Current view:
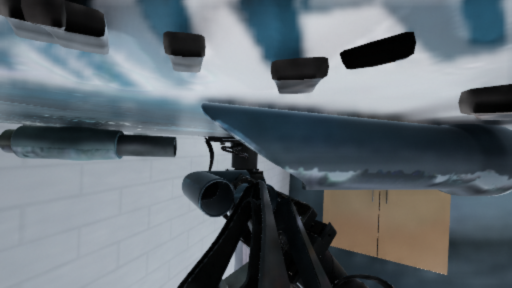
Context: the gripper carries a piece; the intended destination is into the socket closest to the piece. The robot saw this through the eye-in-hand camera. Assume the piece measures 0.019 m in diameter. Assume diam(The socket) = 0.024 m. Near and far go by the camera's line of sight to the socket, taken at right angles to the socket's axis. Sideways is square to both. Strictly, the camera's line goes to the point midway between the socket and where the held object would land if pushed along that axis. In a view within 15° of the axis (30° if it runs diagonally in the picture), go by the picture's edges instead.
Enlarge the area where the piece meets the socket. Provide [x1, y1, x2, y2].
[190, 150, 300, 260]
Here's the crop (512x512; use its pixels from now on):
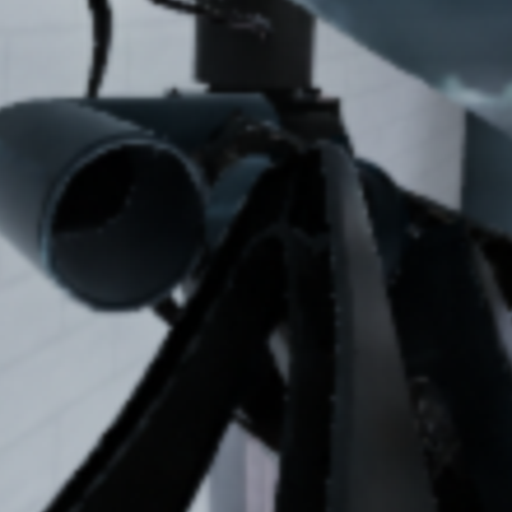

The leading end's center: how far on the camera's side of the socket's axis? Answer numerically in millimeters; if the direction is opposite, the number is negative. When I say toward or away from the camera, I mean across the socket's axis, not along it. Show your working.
Leading end at (254, 219), socket at (130, 223)
Gap along the axis ≈ 8.4 mm
Pushed straight in, it lands at (229, 208)
Its miss has a component of 80.7 px farther from the camera
Scale that way ≈ 5.65 px/mm
Offset = 80.7 / 5.65 = 14.3 mm
Answer: -14.3

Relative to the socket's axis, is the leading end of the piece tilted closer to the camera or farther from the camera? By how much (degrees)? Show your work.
Leading end at (254, 219)
10 mm back along its center line: (293, 222)
If it were straight, that would be at (286, 235)
The difference has a component of 1.8 px farther from the camera
At about 5.77 px/mm, that's 1.8 / 5.77 = 0.3 mm
Its tail end leans asin(0.3 / 10) = 2° that way, so its leading end points closer to the camera
Answer: 2° closer

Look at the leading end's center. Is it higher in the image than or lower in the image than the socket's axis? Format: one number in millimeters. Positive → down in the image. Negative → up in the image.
-9.2
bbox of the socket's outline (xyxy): [52, 144, 201, 303]
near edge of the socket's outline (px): (63, 189)
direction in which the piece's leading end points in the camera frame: [-0.62, 0.14, 0.77]
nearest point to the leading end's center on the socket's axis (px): (151, 236)
